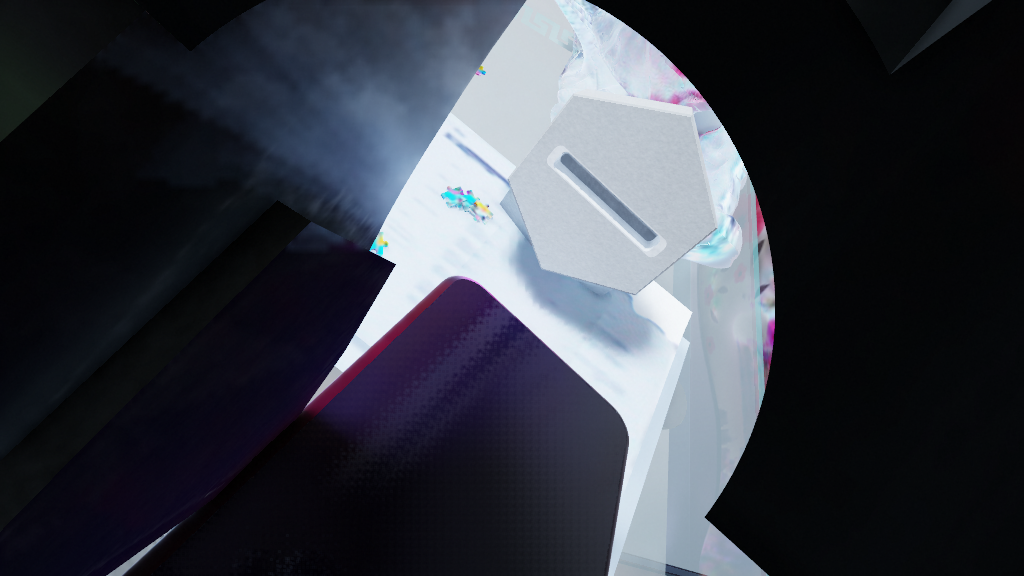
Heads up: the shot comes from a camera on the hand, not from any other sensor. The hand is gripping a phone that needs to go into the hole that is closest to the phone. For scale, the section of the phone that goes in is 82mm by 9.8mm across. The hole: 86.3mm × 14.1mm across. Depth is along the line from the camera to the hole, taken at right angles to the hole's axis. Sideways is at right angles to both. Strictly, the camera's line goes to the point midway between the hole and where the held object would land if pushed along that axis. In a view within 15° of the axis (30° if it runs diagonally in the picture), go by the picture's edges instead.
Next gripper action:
Shift the phone 0.5 cm left and 0.3 cm to the near side. Then push it straight in.
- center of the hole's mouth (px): (606, 202)
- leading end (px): (542, 351)
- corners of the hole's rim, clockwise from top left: (564, 149), (662, 239), (646, 253), (551, 165)
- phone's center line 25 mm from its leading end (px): (519, 397)
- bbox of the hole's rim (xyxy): [551, 149, 662, 253]
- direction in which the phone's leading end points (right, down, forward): [0.34, -0.44, 0.83]
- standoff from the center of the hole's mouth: 16.5 cm
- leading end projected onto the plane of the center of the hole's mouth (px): (611, 210)
